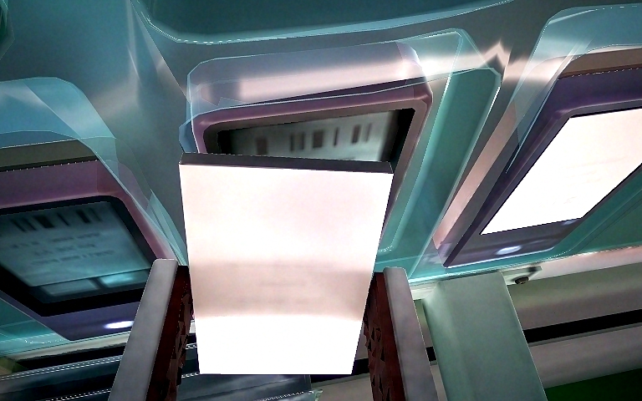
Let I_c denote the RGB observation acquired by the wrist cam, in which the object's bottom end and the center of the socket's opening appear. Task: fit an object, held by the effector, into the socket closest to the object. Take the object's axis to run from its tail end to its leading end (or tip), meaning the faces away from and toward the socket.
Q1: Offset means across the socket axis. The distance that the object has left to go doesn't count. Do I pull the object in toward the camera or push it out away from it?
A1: Push it out away from the camera, 4 mm.
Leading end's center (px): (281,275)
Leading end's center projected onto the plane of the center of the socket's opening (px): (269,199)
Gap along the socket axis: 21 mm
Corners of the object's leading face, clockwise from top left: (182,151), (390,161), (349,360), (202,359)

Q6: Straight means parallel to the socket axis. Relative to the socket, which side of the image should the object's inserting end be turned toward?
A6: Left

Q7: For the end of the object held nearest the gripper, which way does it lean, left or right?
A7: left

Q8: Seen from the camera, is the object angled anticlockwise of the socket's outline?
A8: No

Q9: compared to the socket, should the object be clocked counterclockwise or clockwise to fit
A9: counterclockwise

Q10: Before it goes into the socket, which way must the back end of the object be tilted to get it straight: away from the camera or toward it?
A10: The back end must be tilted 25° away from the camera.
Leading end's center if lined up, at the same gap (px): (328,272)
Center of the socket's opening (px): (312,199)

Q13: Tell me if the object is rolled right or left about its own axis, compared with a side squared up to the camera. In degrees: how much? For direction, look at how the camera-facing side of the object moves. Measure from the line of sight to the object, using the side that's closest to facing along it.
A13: Right, 2°
